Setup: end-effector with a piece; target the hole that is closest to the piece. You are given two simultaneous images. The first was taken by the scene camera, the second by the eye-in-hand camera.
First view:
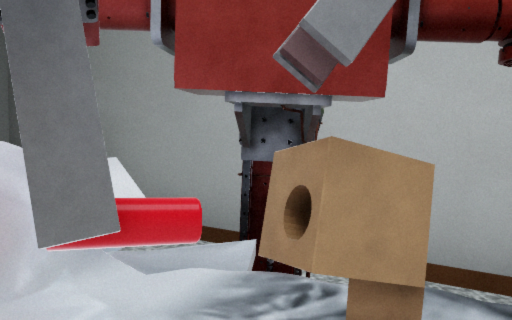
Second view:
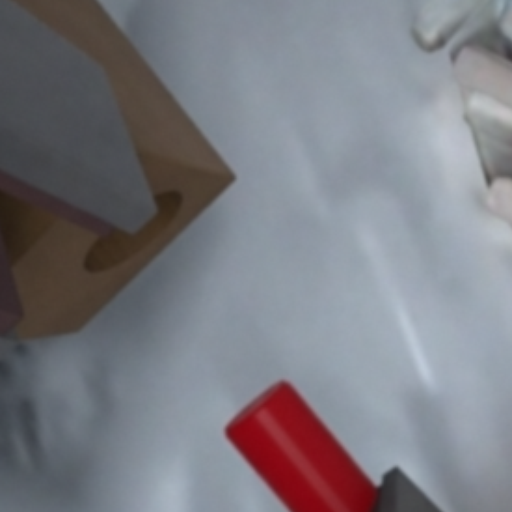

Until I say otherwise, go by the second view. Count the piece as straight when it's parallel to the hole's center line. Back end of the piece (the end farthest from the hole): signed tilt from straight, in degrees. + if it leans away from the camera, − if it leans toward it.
11°
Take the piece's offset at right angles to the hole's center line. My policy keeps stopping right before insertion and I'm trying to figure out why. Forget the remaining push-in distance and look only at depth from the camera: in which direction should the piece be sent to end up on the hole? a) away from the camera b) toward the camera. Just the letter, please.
b
